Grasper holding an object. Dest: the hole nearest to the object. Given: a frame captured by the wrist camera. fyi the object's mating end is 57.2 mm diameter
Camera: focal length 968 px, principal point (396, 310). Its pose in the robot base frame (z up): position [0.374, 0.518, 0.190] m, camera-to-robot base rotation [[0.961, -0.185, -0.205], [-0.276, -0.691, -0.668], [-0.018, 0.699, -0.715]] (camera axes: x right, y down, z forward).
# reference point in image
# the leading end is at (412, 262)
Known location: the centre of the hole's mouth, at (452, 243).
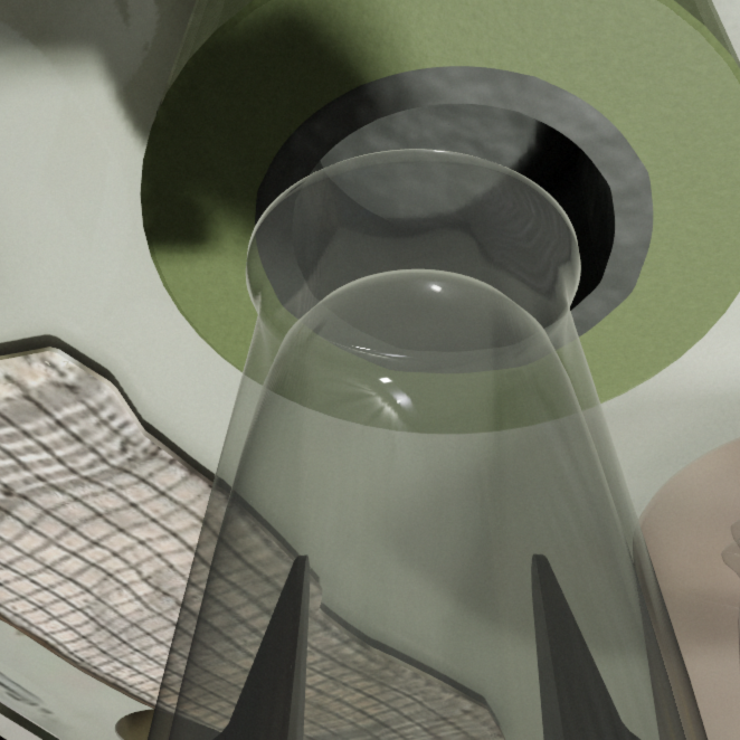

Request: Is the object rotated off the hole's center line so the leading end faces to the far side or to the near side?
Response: near side

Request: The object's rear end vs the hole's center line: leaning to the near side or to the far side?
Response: far side

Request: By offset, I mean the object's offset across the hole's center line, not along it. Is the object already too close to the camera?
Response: Yes

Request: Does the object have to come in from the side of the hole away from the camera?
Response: No

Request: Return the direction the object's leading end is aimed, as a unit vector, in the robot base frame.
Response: [0.01, 0.14, -0.99]

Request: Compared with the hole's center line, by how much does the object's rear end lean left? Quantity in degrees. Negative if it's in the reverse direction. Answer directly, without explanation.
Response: -1

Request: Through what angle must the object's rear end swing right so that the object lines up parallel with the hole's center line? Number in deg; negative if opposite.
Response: -1

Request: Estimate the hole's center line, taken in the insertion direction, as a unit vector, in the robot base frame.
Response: [0.00, 0.00, -1.00]

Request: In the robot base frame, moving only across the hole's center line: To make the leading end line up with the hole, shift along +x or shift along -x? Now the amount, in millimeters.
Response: +x, 6 mm

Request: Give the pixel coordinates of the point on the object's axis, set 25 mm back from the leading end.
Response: (415, 381)

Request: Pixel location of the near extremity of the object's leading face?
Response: (408, 142)

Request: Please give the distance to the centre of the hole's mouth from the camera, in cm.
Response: 18.1 cm

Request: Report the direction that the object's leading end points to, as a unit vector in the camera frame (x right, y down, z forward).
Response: [-0.01, -0.79, 0.61]

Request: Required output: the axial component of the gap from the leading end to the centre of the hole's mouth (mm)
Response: 11 mm

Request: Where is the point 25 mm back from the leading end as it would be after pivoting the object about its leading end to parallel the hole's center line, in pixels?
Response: (411, 368)

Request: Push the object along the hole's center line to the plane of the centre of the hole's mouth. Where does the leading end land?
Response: (413, 221)
